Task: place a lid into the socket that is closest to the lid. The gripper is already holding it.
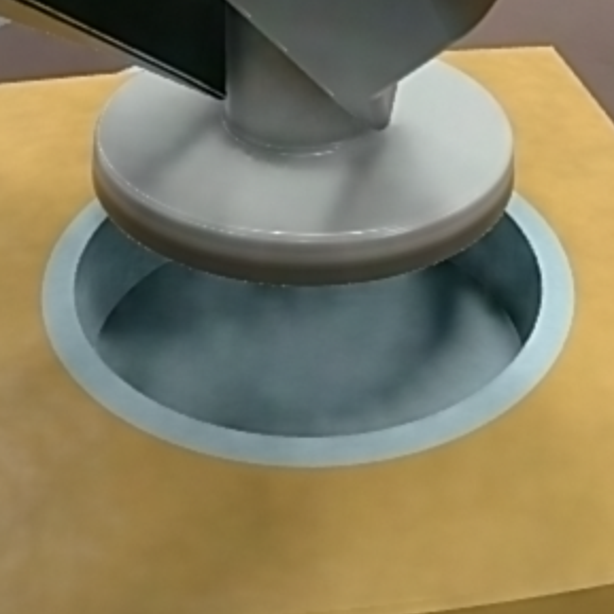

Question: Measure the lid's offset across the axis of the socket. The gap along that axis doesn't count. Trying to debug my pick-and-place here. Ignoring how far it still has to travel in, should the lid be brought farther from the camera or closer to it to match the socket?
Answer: Closer
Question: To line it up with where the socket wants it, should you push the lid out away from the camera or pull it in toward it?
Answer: Pull in
